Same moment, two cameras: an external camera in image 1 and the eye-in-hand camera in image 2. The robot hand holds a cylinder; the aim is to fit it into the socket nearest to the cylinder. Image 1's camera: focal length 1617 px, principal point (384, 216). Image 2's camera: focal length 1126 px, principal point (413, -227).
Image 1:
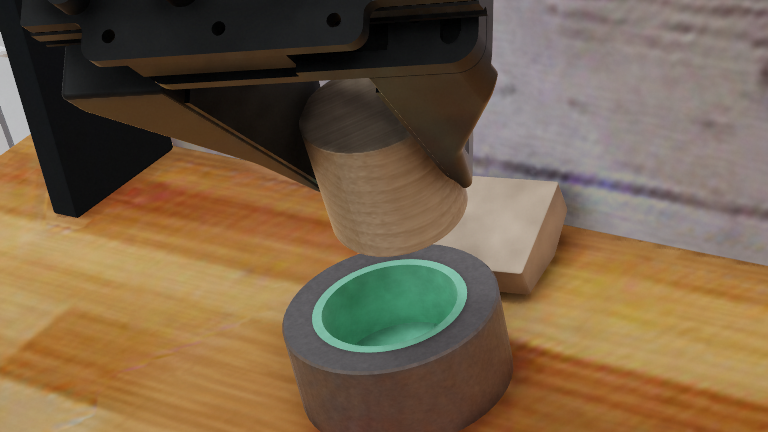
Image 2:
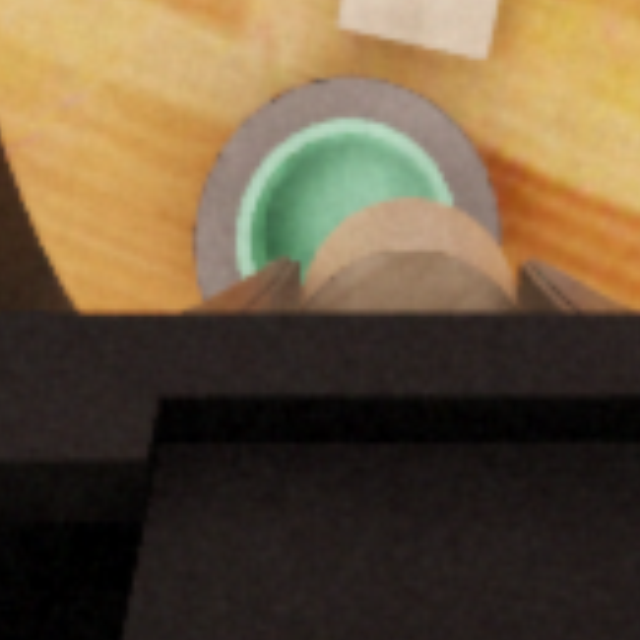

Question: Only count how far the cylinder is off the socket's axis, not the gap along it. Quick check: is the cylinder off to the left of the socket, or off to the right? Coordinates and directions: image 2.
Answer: It's off to the right.
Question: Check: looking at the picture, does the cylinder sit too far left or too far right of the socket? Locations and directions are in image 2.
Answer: Too far right
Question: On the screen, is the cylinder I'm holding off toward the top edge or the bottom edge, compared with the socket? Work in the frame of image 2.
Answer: bottom
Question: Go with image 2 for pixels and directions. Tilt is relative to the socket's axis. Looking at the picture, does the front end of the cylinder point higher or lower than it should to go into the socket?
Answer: higher
